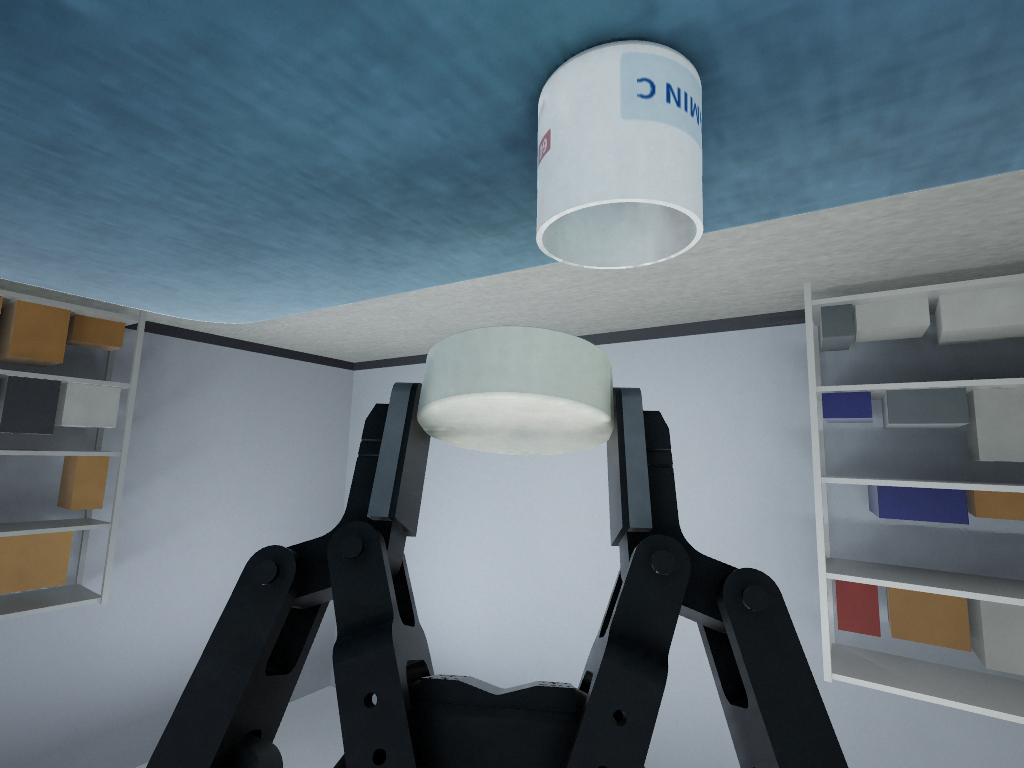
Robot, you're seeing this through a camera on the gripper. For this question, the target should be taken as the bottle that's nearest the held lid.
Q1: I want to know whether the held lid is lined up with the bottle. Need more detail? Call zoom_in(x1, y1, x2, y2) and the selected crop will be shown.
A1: zoom_in(140, 0, 760, 620)
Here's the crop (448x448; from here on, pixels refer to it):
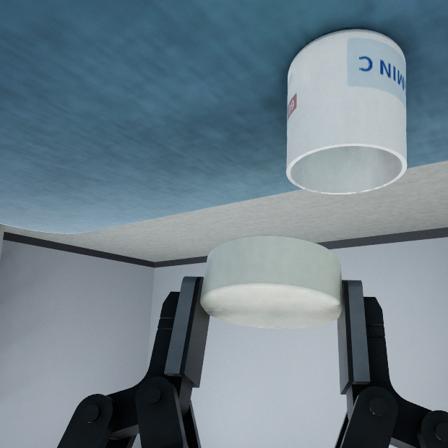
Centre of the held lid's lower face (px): (273, 266)
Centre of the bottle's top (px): (344, 173)
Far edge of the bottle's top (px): (339, 194)
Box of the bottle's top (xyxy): [286, 143, 407, 194]
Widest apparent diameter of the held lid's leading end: 134 px
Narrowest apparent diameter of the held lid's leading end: 54 px
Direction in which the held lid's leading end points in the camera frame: [0.05, -0.93, 0.37]
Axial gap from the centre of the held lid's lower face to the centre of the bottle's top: 40.2 mm
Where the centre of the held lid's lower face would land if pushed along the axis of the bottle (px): (276, 171)
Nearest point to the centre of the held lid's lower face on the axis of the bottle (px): (344, 268)
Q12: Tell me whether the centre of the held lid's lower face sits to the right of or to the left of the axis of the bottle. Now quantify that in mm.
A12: Left, 28.2 mm
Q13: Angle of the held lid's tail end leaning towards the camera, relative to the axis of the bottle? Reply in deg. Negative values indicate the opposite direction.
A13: 14
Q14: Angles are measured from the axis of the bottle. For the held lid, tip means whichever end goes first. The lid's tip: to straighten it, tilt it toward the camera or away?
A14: Toward, by 14°.
